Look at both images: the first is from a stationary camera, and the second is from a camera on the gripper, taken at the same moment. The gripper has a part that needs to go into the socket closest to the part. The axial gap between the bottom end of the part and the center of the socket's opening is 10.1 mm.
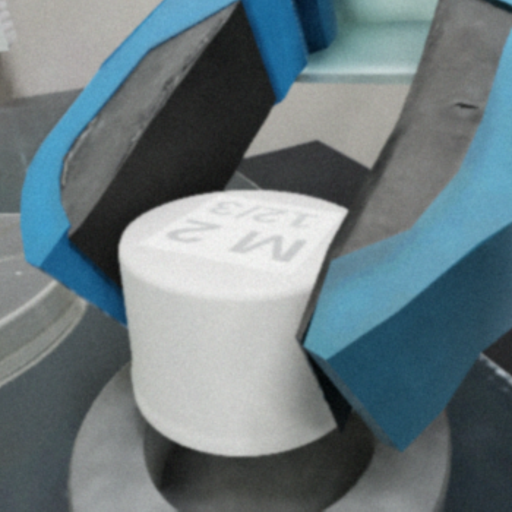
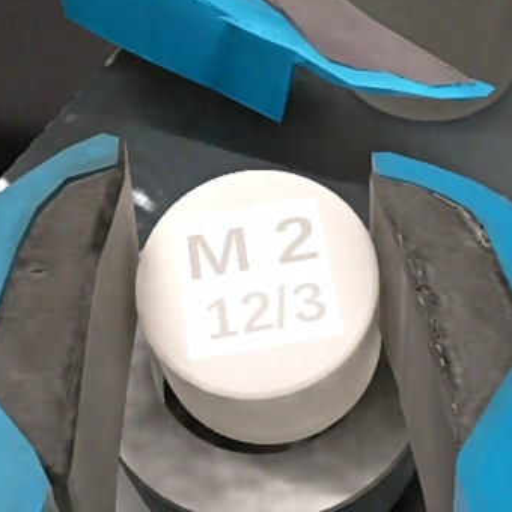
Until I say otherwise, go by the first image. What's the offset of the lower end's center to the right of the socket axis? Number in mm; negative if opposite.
-1
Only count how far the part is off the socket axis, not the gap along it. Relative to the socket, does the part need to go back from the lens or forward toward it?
Forward toward the lens, 3 mm.
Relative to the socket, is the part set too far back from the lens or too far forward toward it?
Too far back from the lens, 3 mm.
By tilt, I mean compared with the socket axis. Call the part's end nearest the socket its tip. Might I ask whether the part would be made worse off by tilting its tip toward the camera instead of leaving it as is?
Yes
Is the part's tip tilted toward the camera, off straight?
Yes.
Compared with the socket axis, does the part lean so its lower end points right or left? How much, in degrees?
5.2° left
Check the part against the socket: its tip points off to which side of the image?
Left
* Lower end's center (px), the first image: (252, 363)
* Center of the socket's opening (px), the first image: (262, 414)
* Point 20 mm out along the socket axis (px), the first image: (251, 332)
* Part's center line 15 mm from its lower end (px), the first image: (251, 293)
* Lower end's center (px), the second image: (269, 329)
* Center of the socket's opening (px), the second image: (260, 342)
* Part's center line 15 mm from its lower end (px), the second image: (262, 301)
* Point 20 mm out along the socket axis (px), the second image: (252, 295)
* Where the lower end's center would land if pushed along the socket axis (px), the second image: (272, 352)
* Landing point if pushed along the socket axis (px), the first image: (258, 401)
